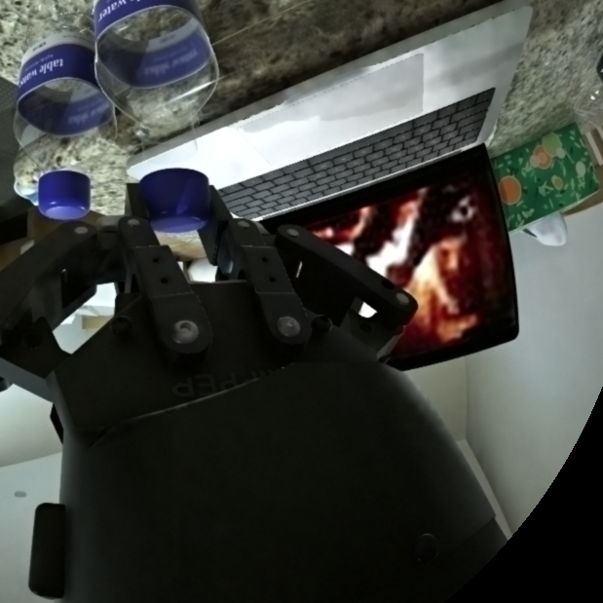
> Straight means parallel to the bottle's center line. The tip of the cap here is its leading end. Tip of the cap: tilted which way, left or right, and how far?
4° to the right
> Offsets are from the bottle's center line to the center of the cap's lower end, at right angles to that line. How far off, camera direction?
2 mm too far from the camera.
